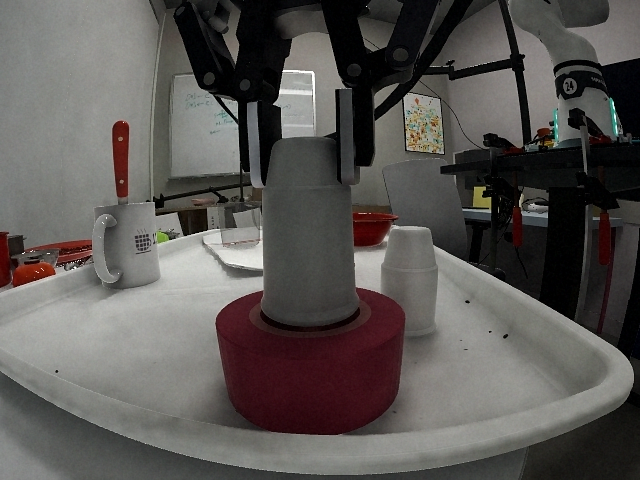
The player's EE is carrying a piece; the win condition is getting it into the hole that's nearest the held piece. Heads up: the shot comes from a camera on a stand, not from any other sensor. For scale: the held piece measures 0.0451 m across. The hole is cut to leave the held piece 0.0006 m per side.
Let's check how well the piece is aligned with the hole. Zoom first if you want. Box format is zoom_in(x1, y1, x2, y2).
zoom_in(140, 70, 490, 420)
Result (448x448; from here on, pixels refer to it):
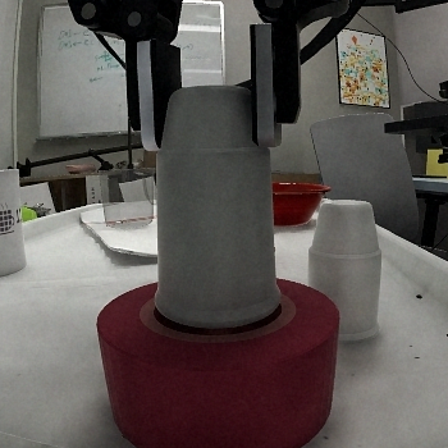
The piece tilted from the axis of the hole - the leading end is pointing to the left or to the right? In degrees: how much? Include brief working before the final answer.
Leading end at [217, 298]
50 mm back along its center line: [213, 158]
If it were straight, that would be at [213, 157]
The difference has a component of 0.3 px to the right
At about 3.0 px/mm, that's 0.3 / 3.0 = 0.1 mm
Its top leans asin(0.1 / 50) = 0° that way
=> 0°
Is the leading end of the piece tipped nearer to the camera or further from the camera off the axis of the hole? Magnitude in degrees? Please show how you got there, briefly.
If it were straight, the piece would be seen about 70° from end-on
It's seen about 65° from end-on
Its top leans 70 - 65 = 5° nearer to the camera, so its leading end points further from the camera
=> further, 5°
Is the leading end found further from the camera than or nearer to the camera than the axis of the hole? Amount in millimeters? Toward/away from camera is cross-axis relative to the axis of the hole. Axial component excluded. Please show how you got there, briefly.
Leading end at [217, 298], hole at [217, 307]
Gap along the axis ≈ 3.4 mm
Pushed straight in, it lands at [218, 307]
Its miss has a component of 0.1 px further from the camera
Scale that way ≈ 1.0 px/mm
Offset = 0.1 / 1.0 = 0.1 mm
=> further, 0.1 mm
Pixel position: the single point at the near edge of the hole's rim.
[218, 335]
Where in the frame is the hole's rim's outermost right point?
[281, 304]
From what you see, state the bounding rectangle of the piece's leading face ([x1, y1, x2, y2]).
[155, 276, 280, 329]
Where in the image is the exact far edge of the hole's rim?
[216, 287]
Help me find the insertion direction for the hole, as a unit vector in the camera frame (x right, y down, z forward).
[0.03, 0.99, 0.14]
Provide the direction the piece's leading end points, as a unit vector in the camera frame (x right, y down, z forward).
[0.02, 0.98, 0.21]
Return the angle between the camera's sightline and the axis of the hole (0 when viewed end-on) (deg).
68°
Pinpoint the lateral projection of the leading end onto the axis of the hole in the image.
[217, 299]
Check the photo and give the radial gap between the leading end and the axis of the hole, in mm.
0.2 mm
